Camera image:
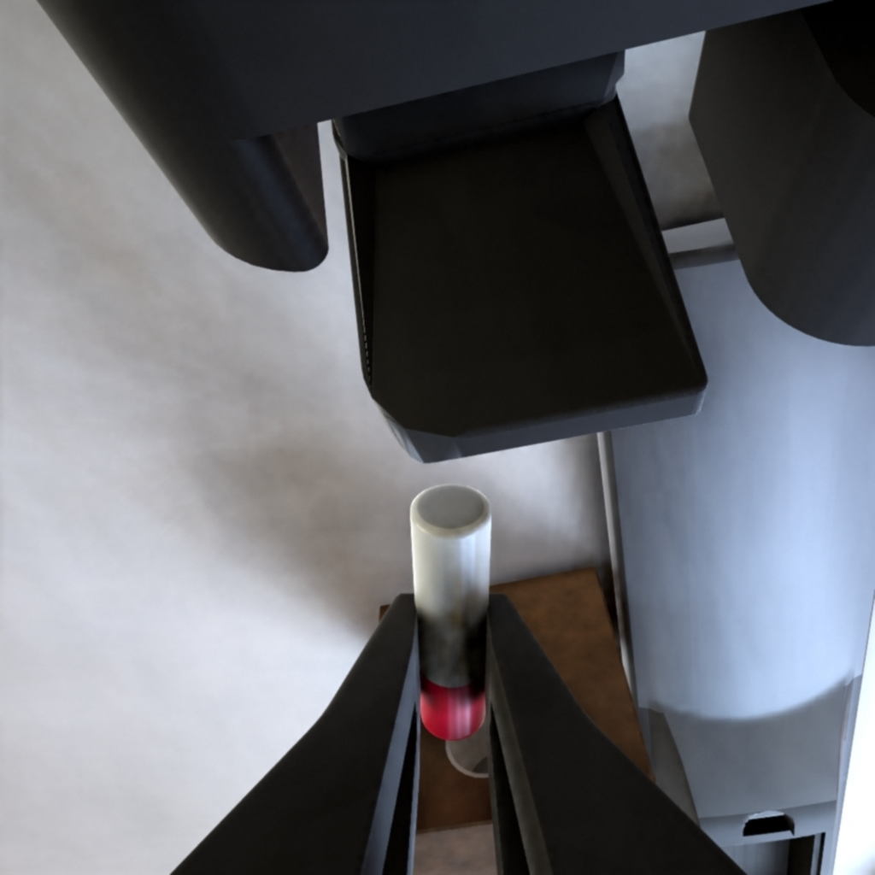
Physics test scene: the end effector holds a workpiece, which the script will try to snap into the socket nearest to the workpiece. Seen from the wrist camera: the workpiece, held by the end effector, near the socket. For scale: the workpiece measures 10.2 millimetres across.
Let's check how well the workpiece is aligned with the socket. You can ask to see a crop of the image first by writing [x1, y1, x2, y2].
[280, 510, 580, 810]
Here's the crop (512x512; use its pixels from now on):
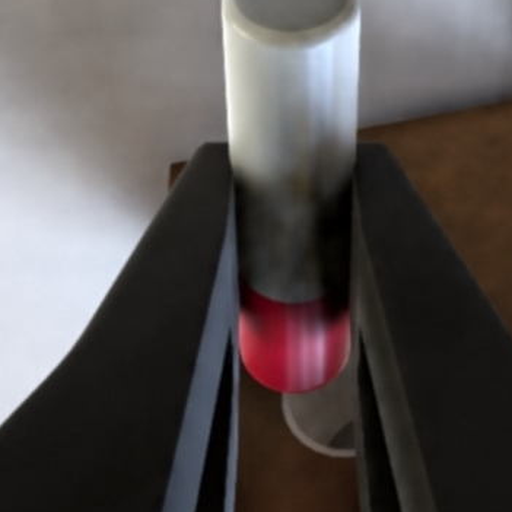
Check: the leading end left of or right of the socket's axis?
left
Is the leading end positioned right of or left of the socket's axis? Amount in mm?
left, 4.1 mm
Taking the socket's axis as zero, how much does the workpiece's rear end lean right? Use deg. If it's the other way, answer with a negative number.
12
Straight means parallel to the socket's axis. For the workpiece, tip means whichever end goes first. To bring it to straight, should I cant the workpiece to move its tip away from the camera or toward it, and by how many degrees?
Tip toward the camera, 7°
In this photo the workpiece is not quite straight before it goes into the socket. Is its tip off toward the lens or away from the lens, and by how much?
Away from the lens, 7°
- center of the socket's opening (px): [352, 388]
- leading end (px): [294, 353]
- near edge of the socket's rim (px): [373, 444]
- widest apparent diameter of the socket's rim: 132 px
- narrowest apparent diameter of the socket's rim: 113 px
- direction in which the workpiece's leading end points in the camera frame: [0.02, 0.82, 0.56]
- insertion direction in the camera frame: [0.25, 0.83, 0.50]
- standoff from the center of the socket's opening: 6.5 mm
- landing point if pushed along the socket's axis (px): [310, 395]
